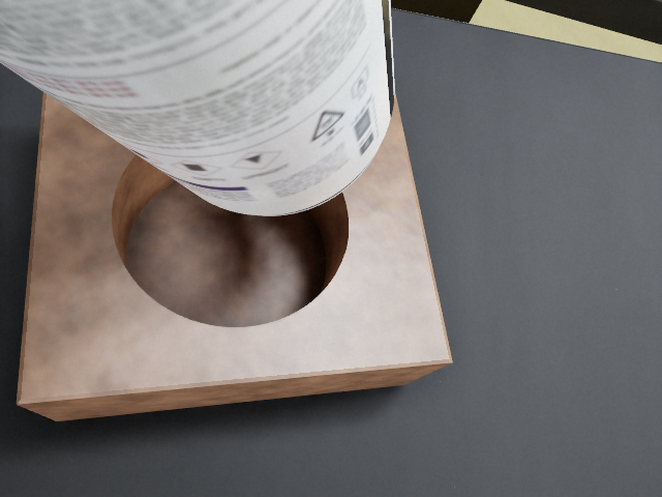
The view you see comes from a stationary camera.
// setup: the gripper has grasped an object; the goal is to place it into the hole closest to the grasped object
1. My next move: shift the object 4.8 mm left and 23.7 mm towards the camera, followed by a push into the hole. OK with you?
No. Swing the object's top 19 degrees right and 17 degrees away from the camera, pivoting on its bottom. Then make that move, and guide it straight in.

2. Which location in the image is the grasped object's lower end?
(275, 104)

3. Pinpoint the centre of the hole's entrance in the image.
(236, 213)

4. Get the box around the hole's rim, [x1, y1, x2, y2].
[111, 116, 348, 327]

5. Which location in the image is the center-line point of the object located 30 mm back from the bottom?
(239, 41)

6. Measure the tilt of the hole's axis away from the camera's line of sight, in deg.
27 degrees

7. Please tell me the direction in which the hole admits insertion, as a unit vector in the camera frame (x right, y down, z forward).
[-0.22, 0.39, 0.89]

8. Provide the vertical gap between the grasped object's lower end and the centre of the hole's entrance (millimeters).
17.4 mm

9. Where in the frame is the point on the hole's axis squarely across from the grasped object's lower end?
(241, 180)

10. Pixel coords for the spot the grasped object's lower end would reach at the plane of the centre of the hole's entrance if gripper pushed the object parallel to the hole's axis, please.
(267, 143)
